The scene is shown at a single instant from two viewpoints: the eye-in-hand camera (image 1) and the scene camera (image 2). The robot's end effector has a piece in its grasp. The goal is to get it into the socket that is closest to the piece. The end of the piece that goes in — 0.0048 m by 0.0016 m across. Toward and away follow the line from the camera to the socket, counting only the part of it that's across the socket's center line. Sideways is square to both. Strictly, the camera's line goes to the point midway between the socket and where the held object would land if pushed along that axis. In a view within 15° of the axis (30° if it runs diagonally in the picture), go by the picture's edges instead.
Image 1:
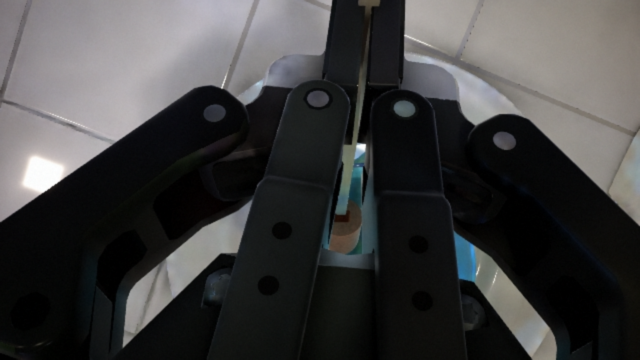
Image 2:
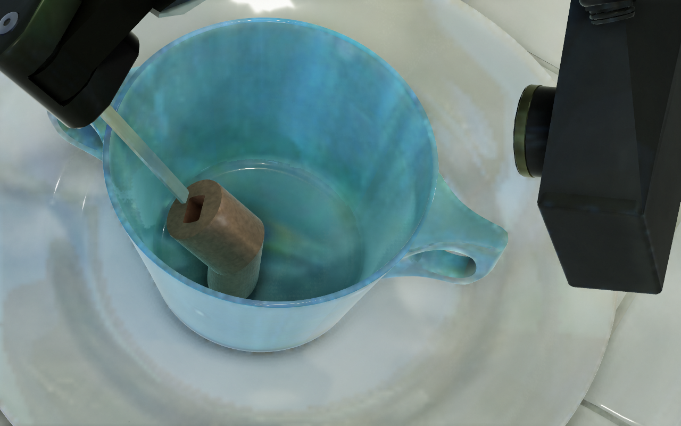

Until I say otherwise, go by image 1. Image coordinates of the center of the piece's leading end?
[340, 213]

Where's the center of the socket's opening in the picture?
[340, 216]

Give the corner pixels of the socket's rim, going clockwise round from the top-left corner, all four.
[330, 210], [350, 210], [350, 222], [330, 222]

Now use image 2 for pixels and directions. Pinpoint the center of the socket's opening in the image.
[193, 209]

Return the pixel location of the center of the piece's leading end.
[185, 197]

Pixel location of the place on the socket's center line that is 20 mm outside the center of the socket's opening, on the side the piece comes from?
[151, 173]

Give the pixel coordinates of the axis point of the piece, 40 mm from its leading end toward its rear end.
[114, 122]

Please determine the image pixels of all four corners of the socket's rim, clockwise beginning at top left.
[189, 197], [205, 193], [198, 220], [182, 224]

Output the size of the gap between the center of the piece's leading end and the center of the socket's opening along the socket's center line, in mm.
6.1 mm

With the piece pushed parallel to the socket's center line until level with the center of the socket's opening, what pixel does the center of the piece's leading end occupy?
[198, 208]

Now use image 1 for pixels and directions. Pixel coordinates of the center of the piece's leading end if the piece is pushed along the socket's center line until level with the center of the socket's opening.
[340, 219]

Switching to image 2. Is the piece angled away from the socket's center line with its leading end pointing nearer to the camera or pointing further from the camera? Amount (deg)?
Further, 8°

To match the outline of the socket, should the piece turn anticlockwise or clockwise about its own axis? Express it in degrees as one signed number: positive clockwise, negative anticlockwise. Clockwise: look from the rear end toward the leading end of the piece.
-3

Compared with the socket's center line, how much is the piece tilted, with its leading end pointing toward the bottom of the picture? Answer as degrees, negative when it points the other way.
5

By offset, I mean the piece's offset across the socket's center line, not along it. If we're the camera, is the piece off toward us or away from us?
toward us

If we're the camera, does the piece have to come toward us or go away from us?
away from us

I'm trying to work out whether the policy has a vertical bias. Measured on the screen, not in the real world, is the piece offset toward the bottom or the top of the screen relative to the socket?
Top

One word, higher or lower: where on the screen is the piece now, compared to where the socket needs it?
higher
